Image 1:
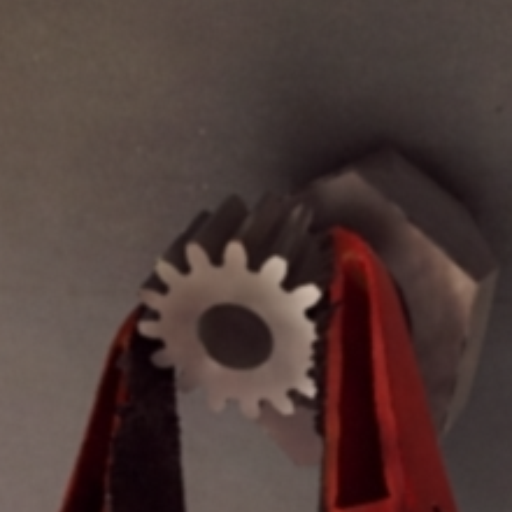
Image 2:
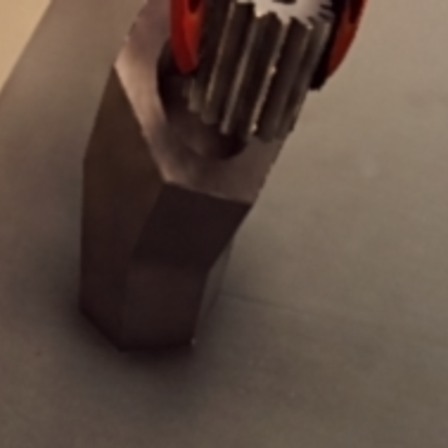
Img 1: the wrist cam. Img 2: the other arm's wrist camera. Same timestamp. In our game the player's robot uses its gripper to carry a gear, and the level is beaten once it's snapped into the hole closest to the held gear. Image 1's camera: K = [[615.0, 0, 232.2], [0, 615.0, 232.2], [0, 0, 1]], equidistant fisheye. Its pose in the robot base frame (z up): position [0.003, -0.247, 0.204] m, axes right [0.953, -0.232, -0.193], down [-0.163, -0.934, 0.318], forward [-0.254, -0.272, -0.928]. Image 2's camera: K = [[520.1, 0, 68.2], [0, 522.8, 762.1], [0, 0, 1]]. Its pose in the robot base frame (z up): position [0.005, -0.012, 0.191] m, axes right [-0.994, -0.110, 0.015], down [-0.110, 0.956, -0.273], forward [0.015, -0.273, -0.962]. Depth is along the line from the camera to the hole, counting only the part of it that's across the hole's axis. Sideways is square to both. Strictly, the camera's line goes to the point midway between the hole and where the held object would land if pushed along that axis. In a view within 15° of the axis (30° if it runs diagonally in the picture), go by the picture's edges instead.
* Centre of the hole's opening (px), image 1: [325, 328]
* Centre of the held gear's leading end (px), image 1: [266, 276]
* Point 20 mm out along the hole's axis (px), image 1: [287, 346]
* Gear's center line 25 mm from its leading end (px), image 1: [234, 336]
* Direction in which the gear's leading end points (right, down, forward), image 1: [0.30, -0.41, 0.86]
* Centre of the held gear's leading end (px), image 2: [238, 110]
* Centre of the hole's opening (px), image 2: [208, 94]
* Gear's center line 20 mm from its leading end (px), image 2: [265, 19]
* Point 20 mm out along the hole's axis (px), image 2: [239, 28]
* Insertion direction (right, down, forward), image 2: [-0.29, -0.08, 0.96]
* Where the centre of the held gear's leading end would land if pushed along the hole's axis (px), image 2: [219, 144]
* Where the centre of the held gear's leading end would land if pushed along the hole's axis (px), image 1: [290, 271]

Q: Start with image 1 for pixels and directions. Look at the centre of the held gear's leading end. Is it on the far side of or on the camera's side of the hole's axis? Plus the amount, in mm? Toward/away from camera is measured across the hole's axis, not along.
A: Far side, 4.1 mm

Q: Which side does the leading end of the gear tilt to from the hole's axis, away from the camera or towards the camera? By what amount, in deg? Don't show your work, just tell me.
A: Away, 5 deg

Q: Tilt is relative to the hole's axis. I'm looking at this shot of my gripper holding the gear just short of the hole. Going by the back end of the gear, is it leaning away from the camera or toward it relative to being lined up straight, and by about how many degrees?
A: Toward the camera, 5°

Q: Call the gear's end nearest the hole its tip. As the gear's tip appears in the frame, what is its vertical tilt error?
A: Tip tilted up

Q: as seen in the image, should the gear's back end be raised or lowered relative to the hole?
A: it should be raised.
